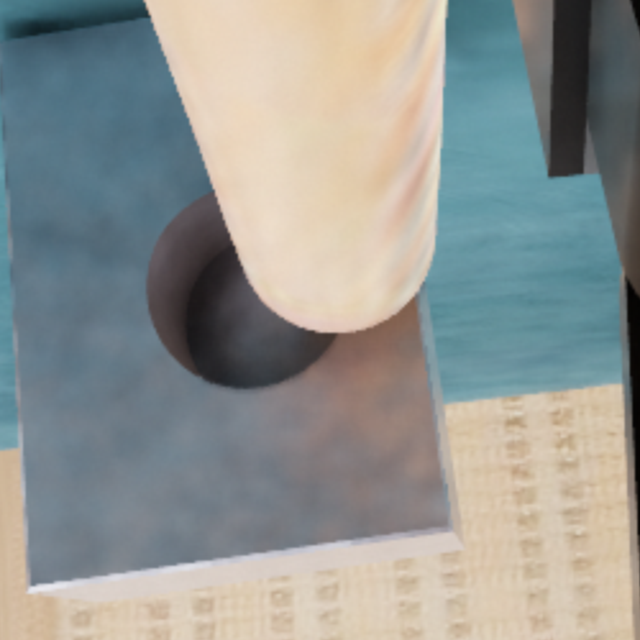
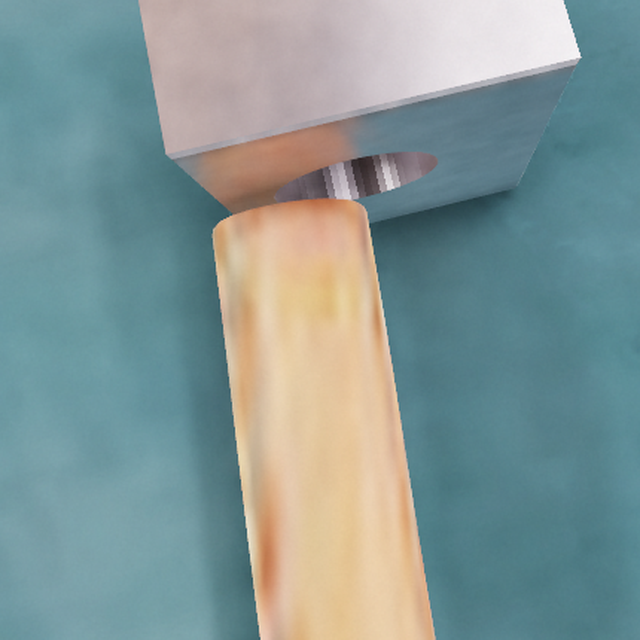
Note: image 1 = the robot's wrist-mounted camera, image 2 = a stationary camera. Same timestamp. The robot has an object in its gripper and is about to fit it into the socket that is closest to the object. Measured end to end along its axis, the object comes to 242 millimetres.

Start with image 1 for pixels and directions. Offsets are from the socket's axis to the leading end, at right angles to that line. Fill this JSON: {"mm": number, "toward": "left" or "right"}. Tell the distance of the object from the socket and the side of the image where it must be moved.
{"mm": 12.0, "toward": "left"}
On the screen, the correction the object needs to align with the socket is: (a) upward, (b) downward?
(b) downward
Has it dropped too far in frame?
No
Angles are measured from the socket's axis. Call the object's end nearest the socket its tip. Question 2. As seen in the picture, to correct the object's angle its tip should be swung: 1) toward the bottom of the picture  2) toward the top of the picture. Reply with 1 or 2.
2
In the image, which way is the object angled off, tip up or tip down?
Tip down
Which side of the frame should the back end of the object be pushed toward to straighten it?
Left
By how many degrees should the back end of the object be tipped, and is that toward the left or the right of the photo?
4°, toward the left.
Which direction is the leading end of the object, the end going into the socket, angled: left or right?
left
